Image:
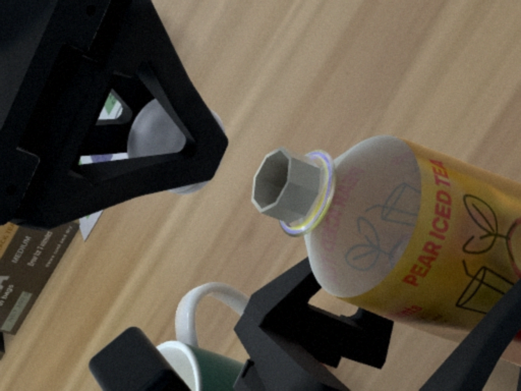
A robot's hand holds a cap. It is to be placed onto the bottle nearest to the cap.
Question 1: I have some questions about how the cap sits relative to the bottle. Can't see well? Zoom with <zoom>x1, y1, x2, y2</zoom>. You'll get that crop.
<zoom>100, 40, 350, 290</zoom>
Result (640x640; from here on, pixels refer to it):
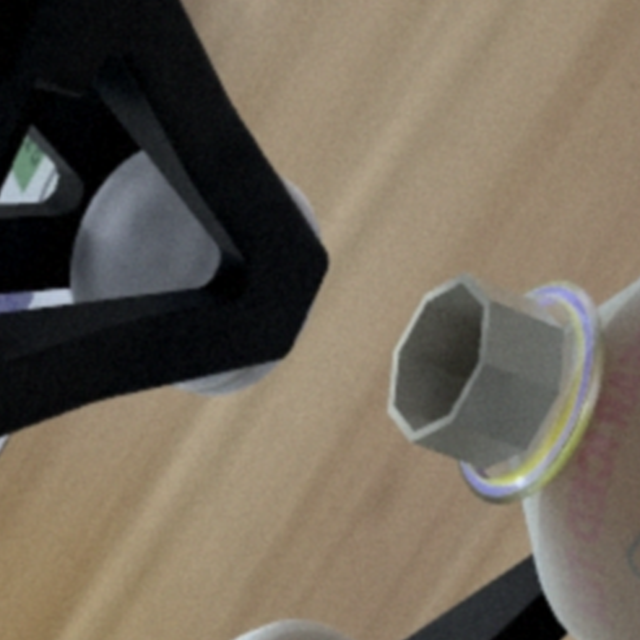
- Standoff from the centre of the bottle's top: 32.2 mm
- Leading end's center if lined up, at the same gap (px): (234, 277)
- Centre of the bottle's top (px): (437, 357)

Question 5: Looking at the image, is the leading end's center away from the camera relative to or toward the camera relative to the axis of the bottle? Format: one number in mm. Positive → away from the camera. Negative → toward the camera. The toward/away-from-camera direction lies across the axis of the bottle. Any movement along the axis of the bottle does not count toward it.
-0.3
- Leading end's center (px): (233, 283)

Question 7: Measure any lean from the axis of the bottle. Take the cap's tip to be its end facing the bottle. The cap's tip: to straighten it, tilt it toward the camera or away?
Toward, by 18.1°.

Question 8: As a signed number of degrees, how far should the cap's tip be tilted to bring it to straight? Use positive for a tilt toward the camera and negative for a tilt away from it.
+18.1°

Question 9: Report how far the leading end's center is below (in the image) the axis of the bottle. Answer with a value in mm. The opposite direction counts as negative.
0.7

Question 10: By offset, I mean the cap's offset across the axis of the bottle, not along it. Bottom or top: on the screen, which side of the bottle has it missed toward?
bottom
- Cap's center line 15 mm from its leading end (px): (152, 249)
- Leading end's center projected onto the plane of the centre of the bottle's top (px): (436, 362)
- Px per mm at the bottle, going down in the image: 7.5
